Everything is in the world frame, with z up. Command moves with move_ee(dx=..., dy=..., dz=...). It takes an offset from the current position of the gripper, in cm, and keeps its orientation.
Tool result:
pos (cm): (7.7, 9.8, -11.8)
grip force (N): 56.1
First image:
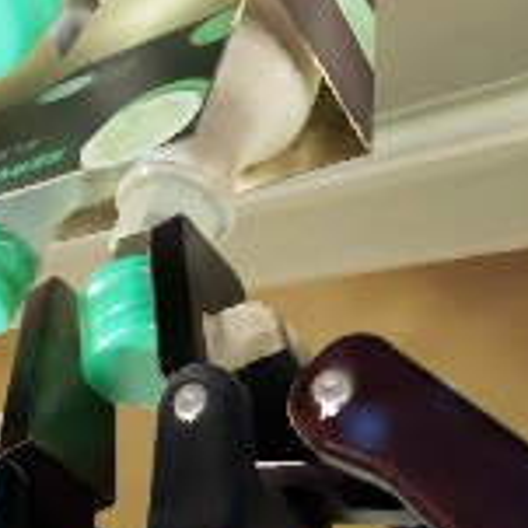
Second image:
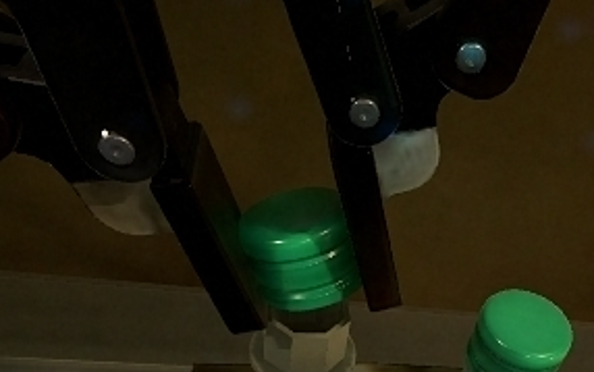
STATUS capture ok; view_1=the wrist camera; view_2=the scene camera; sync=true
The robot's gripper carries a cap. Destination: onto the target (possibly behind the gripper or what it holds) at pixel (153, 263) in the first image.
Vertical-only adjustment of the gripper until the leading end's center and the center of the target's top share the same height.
move_ee(dx=0.0, dy=0.0, dz=-0.7)
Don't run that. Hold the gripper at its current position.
move_ee(dx=0.0, dy=0.0, dz=0.0)
